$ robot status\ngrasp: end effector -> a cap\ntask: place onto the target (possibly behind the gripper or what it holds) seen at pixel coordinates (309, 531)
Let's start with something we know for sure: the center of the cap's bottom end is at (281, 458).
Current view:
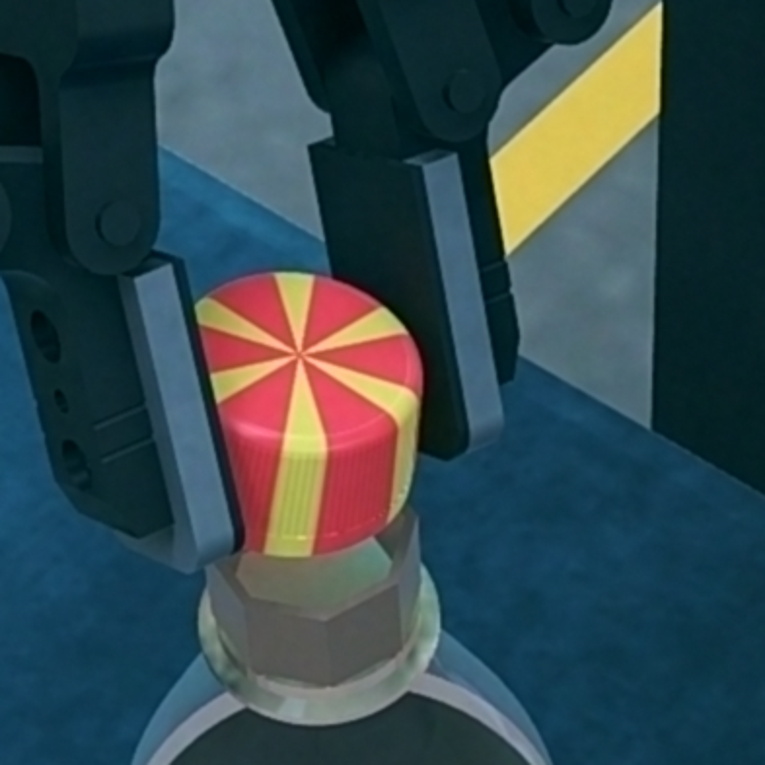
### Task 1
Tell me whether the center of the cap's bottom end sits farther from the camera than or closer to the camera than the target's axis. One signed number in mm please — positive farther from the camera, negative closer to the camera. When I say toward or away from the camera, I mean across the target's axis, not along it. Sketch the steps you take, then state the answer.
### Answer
Lower end at (281, 458), target at (309, 531)
Gap along the axis ≈ 8.3 mm
Pushed straight on, it lands at (285, 498)
Its miss has a component of 35.4 px farther from the camera
Scale that way ≈ 6.71 px/mm
Offset = 35.4 / 6.71 = 5.3 mm
Final answer: 5.3
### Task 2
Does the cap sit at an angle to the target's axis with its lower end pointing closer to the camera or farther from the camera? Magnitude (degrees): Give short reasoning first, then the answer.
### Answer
Lower end at (281, 458)
10 mm back along its center line: (291, 401)
If it were straight, that would be at (275, 407)
The difference has a component of 5.9 px farther from the camera
At about 6.74 px/mm, that's 5.9 / 6.74 = 0.9 mm
Its top leans asin(0.9 / 10) = 5° that way, so its lower end points closer to the camera
Final answer: 5° closer
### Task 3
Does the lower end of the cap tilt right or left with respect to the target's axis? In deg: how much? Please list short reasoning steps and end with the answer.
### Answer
Lower end at (281, 458)
10 mm back along its center line: (291, 401)
If it were straight, that would be at (275, 407)
The difference has a component of 16.5 px right
At about 8.47 px/mm, that's 16.5 / 8.47 = 1.9 mm
Its top leans asin(1.9 / 10) = 11° that way, so its lower end points left
Final answer: 11° left
